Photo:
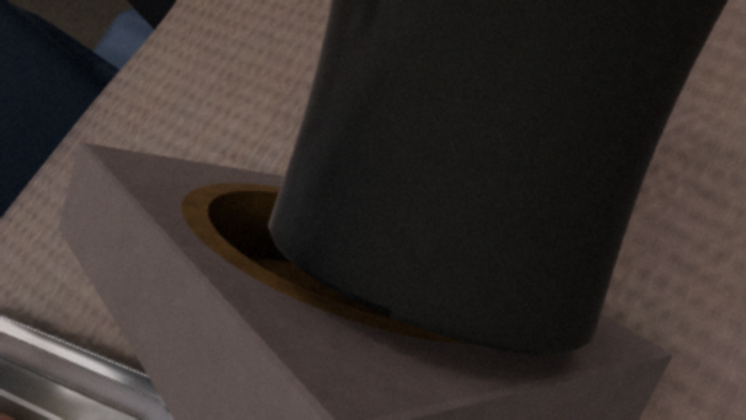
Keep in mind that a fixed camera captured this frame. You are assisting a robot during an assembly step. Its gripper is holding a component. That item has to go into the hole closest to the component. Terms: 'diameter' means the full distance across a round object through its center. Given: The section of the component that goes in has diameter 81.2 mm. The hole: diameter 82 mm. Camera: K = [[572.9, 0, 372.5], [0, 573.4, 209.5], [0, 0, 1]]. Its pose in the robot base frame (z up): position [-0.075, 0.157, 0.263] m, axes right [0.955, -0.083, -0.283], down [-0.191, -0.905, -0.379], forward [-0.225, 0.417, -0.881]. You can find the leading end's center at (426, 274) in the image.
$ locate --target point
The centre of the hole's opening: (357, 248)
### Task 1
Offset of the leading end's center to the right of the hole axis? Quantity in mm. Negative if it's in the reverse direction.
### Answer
19.1

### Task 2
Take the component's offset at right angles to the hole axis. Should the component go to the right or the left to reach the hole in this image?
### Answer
The left

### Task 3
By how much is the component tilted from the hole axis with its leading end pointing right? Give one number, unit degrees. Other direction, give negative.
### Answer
3

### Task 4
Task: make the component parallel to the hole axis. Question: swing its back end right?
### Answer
Yes

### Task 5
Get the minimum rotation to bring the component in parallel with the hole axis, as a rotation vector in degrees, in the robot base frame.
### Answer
[2, 1, -3]

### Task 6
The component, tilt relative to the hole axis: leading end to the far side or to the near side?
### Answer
Near side

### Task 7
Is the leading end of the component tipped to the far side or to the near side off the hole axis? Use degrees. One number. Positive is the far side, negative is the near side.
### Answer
-2

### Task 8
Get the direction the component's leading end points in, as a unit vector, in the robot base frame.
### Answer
[-0.50, -0.75, -0.43]

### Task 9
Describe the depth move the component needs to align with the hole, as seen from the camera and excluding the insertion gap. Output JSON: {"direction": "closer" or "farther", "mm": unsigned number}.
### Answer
{"direction": "farther", "mm": 13.1}

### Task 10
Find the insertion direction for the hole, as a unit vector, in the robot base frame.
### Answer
[-0.55, -0.71, -0.44]

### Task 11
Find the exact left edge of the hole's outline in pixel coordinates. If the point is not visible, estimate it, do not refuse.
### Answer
(220, 195)

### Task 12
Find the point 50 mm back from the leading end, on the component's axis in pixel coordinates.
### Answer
(493, 77)

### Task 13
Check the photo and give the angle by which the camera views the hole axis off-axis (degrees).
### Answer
73 degrees

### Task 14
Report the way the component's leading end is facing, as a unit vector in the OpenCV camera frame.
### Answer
[-0.30, 0.94, 0.18]

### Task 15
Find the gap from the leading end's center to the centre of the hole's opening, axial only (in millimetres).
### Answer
4.0 mm

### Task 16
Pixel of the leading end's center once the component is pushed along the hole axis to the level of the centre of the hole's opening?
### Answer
(420, 289)

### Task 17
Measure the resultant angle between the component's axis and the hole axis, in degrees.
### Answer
3 degrees
